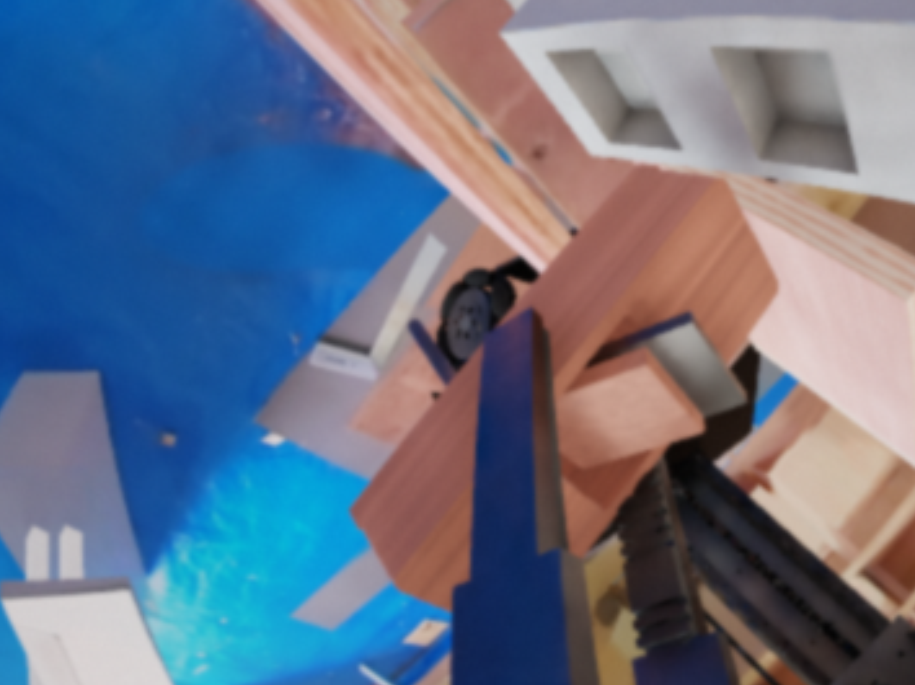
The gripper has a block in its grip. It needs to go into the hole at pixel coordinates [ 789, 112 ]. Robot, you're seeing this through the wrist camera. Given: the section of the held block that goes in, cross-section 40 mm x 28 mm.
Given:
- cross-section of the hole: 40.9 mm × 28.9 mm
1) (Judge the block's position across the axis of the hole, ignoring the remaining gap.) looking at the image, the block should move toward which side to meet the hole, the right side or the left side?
the right side

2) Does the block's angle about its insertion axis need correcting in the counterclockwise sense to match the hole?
No.

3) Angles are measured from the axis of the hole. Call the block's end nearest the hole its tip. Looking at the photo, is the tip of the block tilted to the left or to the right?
To the right.

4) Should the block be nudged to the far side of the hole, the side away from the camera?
No
